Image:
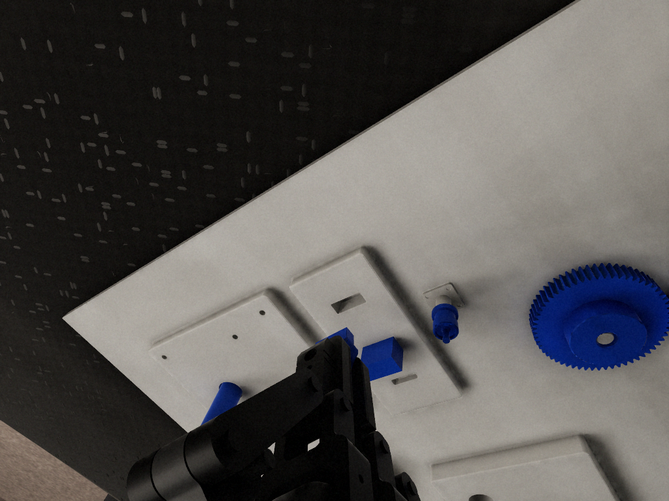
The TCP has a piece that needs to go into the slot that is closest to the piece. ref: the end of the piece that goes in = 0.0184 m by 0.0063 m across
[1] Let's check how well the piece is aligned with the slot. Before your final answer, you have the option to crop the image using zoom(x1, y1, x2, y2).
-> zoom(280, 250, 410, 380)
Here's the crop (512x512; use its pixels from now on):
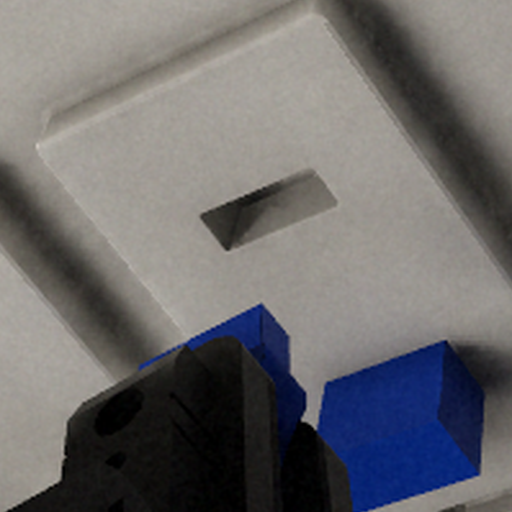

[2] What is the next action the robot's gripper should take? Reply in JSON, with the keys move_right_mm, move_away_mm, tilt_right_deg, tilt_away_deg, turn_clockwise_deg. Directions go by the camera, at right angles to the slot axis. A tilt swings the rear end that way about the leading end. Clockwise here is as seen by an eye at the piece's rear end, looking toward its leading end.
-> {"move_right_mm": 2.4, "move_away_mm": 4.4, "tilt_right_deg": -8, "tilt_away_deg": 5, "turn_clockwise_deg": 0}
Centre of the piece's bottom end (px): [213, 351]
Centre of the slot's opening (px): [268, 210]
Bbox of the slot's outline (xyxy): [198, 167, 340, 252]
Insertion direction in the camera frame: [0.18, -0.51, 0.84]
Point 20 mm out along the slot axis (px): [245, 304]
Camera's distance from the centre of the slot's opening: 24.1 cm
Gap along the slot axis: 35 mm
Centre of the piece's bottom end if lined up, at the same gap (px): [225, 381]
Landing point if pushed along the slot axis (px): [258, 183]
